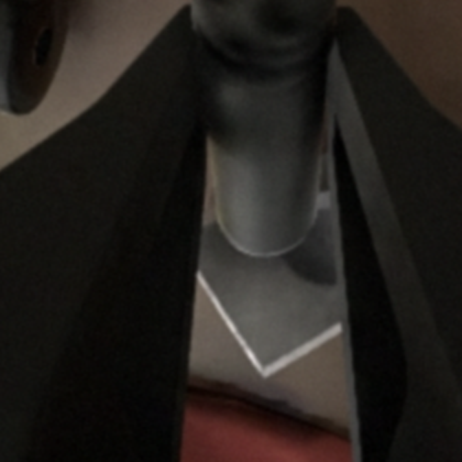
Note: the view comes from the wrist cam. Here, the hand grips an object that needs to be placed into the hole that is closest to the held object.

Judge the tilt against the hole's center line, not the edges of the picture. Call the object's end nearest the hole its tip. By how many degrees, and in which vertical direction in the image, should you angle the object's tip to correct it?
15° up
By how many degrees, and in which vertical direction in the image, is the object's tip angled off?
15° down
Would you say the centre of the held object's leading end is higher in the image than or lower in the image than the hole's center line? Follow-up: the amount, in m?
higher, 0.002 m
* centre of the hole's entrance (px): (330, 237)
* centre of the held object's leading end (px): (265, 222)
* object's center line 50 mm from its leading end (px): (260, 26)
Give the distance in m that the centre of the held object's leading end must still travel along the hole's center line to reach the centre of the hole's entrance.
Hard to tell when looking along the axis: roughly 0.001 to 0.017 m. A side view would settle it.
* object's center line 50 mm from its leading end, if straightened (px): (257, 118)
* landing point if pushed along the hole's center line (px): (266, 227)
